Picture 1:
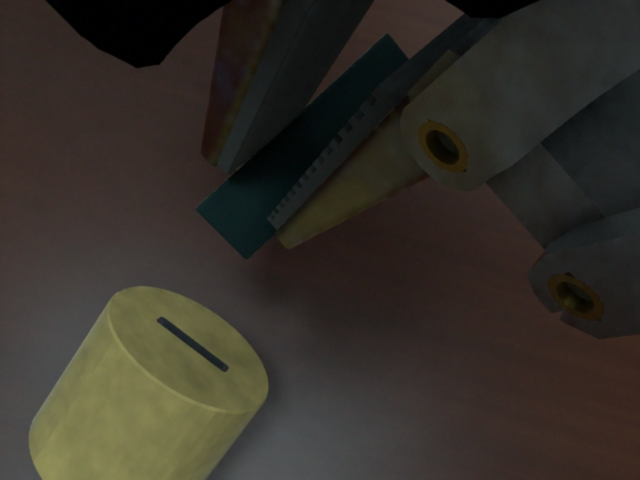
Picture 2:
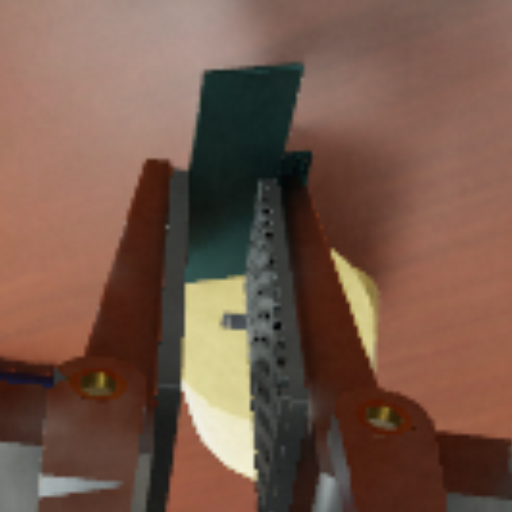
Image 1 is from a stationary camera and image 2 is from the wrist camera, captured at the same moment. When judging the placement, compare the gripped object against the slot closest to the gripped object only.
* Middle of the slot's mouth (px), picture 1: (192, 344)
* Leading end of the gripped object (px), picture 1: (220, 234)
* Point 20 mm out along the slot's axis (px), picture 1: (240, 276)
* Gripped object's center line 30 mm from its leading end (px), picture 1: (325, 139)
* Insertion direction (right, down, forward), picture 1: [-0.57, 0.79, 0.24]
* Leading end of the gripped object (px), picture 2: (213, 277)
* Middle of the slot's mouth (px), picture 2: (269, 322)
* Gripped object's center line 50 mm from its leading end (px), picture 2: (250, 85)
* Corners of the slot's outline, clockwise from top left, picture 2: (227, 313), (312, 316), (312, 331), (226, 327)
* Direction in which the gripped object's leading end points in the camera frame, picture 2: [-0.08, 0.67, 0.74]
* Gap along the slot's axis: 26.2 mm
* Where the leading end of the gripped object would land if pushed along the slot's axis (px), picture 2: (228, 337)
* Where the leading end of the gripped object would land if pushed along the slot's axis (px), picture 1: (158, 327)

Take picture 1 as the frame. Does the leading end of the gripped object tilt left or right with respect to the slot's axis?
Left

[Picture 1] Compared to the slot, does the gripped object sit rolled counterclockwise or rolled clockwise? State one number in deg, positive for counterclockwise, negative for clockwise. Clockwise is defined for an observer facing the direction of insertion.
18

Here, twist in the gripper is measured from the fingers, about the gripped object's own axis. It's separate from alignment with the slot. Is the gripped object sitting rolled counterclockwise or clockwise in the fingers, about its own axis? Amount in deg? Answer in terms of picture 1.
Counterclockwise, 16 degrees

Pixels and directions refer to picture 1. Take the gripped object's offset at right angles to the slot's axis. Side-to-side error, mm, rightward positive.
-8.5 mm

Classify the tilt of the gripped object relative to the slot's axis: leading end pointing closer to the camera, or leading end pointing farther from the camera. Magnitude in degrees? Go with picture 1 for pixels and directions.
Closer, 8 degrees

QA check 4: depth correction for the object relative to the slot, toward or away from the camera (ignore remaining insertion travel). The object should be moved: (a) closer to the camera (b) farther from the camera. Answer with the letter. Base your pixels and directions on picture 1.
b

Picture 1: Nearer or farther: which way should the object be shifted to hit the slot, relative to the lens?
Farther
